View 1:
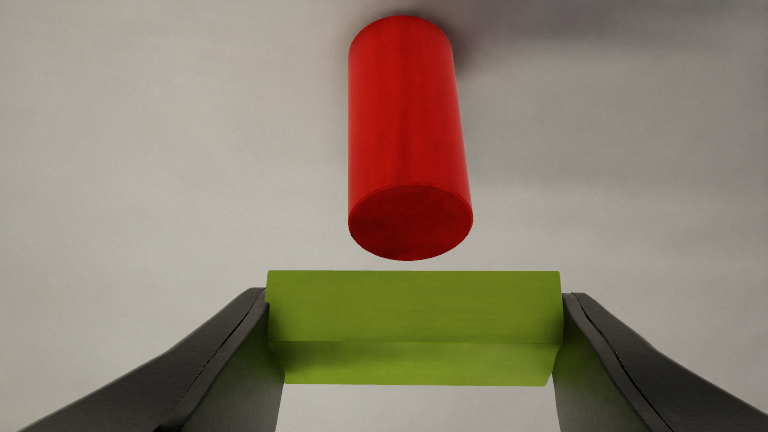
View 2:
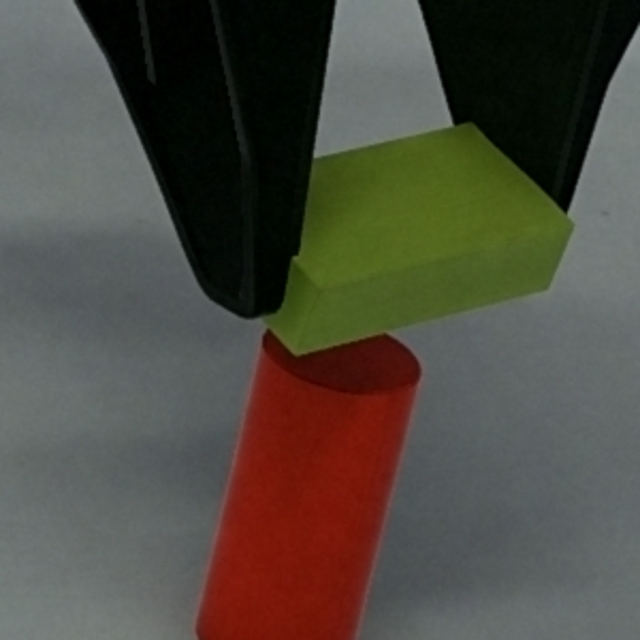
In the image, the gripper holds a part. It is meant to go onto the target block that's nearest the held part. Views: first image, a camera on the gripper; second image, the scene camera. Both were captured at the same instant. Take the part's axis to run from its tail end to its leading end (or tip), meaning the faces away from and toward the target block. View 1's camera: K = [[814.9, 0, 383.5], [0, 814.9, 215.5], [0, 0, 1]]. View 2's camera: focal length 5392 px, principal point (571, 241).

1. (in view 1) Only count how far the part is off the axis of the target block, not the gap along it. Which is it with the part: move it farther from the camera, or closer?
Move it closer to the camera, 2.4 mm.
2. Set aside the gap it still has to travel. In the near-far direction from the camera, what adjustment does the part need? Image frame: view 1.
Move it nearer the camera.
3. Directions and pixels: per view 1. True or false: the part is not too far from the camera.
False
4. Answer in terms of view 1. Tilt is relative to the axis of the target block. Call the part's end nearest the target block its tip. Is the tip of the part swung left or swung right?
It's swung right.
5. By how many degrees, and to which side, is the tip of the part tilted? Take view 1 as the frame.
3.6° to the right
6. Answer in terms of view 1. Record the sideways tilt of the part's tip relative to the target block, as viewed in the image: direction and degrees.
Right, 3.6°
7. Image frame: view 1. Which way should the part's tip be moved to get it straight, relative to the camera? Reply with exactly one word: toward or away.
away
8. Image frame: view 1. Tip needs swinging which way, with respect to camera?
Away from the camera.
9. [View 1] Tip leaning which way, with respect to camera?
Toward the camera.
